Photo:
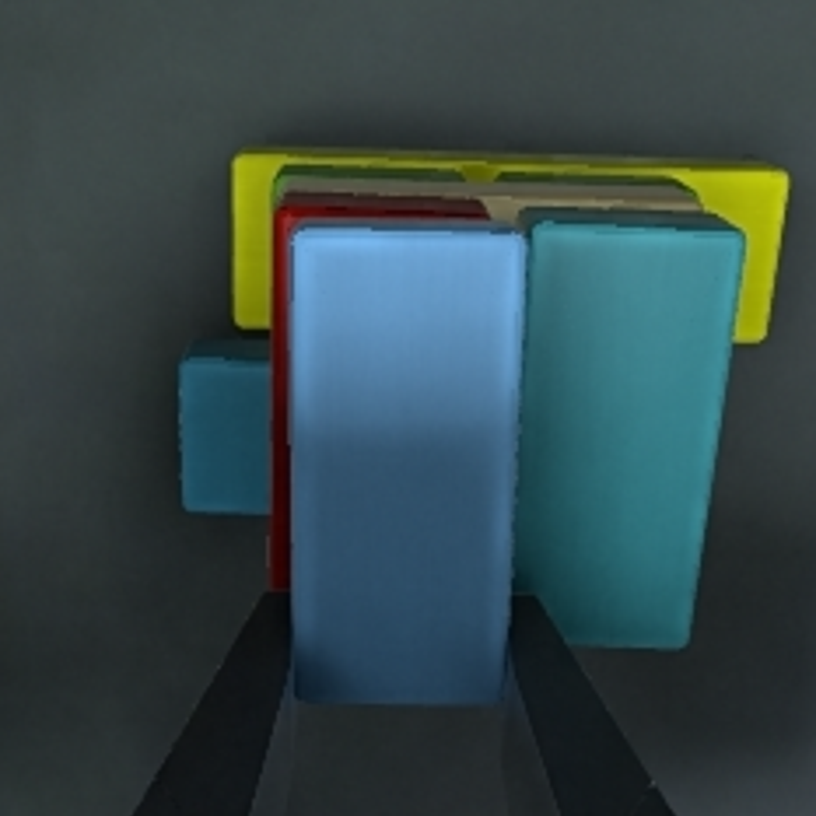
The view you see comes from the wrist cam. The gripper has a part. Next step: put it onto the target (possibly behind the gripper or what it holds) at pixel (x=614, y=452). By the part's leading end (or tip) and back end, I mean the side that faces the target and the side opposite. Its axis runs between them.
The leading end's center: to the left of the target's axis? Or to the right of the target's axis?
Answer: Left
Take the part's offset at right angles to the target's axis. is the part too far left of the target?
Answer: yes
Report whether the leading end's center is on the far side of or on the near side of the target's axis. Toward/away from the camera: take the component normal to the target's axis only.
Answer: Near side
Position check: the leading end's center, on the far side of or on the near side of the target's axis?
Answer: Near side
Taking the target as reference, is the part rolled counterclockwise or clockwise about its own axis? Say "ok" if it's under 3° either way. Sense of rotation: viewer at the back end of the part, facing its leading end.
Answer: ok
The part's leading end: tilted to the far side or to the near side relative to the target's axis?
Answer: Far side
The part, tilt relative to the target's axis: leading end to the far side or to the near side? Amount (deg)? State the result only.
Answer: 4.1° to the far side
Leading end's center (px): [400, 450]
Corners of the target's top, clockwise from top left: [527, 220], [753, 228], [691, 654], [493, 648]
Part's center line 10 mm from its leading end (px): [402, 470]
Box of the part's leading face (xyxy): [295, 216, 514, 659]
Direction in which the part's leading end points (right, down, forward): [0.00, -0.33, 0.94]
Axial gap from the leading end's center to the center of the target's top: 2.9 mm
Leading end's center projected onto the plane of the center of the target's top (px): [400, 443]
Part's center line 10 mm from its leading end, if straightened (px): [402, 476]
